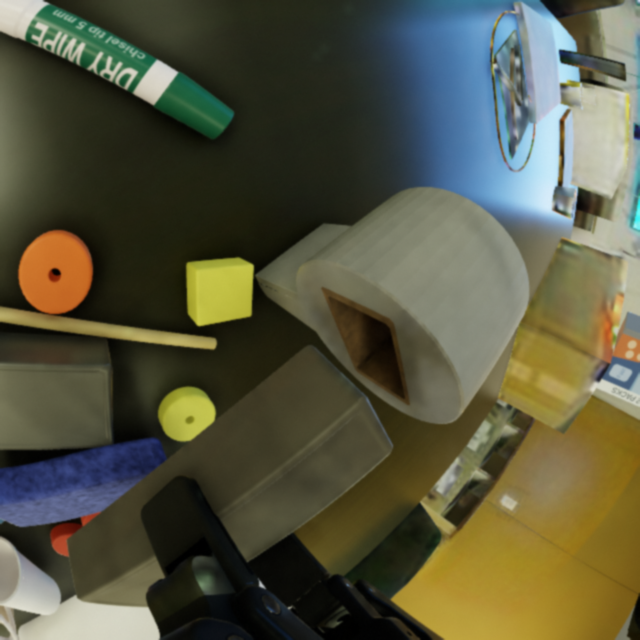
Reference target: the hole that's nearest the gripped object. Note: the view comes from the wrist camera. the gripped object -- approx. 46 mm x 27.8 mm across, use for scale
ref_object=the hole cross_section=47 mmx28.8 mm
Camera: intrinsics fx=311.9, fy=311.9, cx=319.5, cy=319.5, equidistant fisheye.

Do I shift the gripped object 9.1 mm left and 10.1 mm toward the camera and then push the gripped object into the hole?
No. That move goes the wrong way. Tilt the gripped object's back end 4° right and 7° toward the camera, pivoting on its leading end. Move the gripped object 9.1 mm left and 10.1 mm away from the camera. Then guide it straight in.
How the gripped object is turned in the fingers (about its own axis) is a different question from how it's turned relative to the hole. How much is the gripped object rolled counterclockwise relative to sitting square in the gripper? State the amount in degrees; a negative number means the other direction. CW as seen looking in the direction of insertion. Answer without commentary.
+1
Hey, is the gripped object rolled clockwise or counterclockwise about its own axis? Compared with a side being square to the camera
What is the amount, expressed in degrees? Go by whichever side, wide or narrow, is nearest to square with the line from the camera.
30° counterclockwise
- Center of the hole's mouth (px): [369, 351]
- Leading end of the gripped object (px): [357, 401]
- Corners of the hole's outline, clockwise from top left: [327, 294], [389, 325], [405, 400], [357, 368]
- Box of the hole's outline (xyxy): [327, 294, 405, 400]
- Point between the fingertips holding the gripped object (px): [213, 509]
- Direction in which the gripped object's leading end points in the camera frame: [0.76, -0.62, 0.18]
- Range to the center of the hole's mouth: 12.0 cm
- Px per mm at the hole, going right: 2.6
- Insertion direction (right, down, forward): [0.70, -0.64, 0.31]
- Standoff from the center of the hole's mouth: 19.6 mm
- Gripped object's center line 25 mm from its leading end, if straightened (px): [303, 455]
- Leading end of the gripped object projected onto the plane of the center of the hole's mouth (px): [394, 361]
